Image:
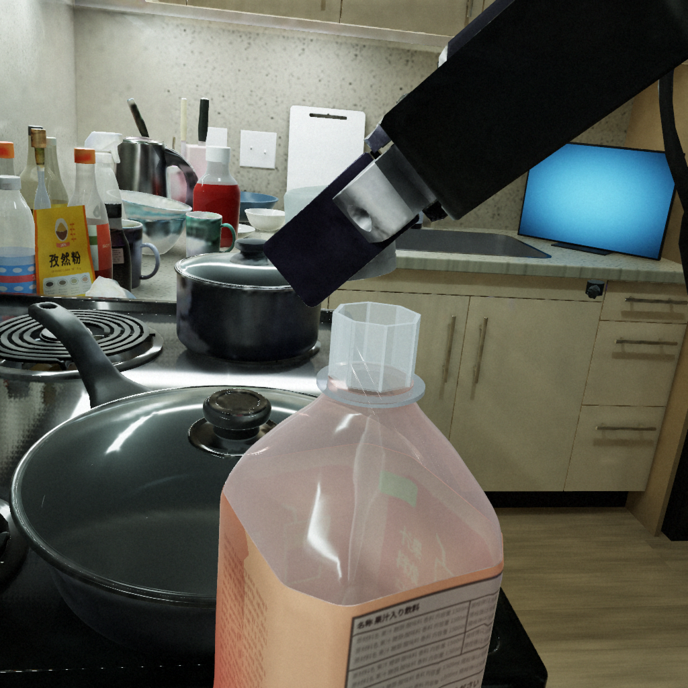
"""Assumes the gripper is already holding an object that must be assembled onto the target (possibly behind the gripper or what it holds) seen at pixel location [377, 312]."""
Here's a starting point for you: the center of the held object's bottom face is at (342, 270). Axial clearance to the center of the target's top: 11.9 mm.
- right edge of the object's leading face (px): (397, 268)
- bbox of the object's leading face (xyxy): [287, 259, 396, 283]
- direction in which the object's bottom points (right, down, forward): [0.04, 0.95, 0.31]
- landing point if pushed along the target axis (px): (338, 310)

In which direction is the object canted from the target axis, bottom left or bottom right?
right

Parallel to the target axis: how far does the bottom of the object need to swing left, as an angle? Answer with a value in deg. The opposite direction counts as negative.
7
